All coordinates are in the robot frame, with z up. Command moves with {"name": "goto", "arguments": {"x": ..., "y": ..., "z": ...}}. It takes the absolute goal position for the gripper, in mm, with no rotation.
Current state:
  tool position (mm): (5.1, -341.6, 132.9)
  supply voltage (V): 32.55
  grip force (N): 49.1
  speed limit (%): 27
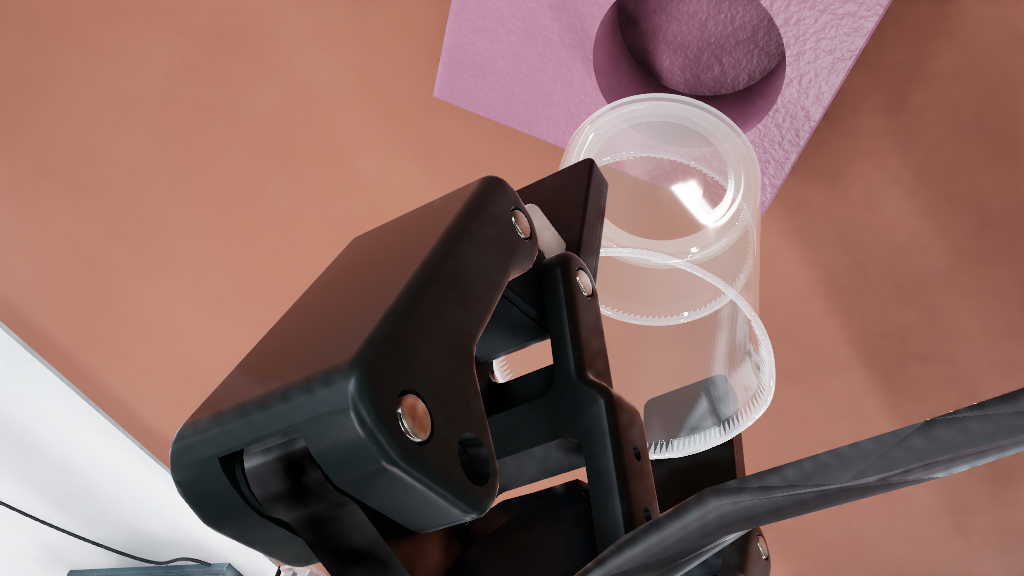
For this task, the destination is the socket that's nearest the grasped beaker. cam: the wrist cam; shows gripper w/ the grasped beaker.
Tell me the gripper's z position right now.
132.9 mm
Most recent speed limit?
27%
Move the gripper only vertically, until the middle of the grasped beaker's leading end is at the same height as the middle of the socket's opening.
{"name": "goto", "arguments": {"x": 5.1, "y": -341.6, "z": 100.9}}
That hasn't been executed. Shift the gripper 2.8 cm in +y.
{"name": "goto", "arguments": {"x": 5.1, "y": -313.6, "z": 132.9}}
